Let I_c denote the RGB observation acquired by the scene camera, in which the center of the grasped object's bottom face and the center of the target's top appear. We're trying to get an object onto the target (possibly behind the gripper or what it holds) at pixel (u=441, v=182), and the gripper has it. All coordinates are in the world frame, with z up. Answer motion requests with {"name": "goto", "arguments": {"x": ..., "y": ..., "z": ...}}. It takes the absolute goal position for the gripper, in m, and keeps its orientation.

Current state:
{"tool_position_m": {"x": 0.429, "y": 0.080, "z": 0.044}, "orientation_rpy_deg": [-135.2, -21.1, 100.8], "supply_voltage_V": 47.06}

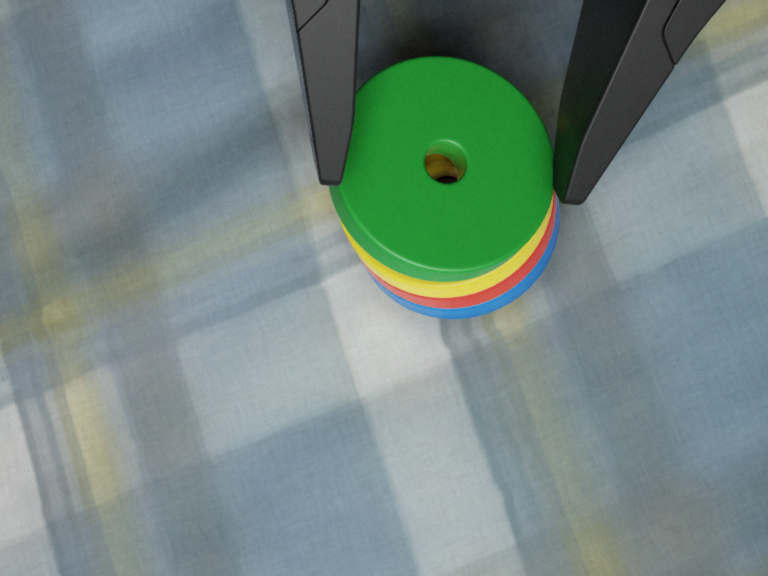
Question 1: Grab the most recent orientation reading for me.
[-135.2, -21.1, 100.8]
